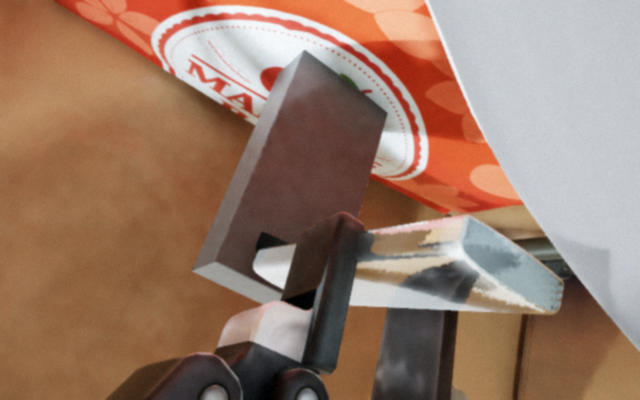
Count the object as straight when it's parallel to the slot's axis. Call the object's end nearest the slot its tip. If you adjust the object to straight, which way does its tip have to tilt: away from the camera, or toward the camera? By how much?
Toward the camera, 3 degrees

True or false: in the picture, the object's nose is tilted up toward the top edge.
True

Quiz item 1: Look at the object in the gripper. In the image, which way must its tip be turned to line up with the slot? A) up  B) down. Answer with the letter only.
B

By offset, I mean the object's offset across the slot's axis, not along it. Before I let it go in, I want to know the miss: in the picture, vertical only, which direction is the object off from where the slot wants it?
Down

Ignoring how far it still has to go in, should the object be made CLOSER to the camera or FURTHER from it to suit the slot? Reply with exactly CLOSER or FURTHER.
FURTHER

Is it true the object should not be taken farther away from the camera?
No

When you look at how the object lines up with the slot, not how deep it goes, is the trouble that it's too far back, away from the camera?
No
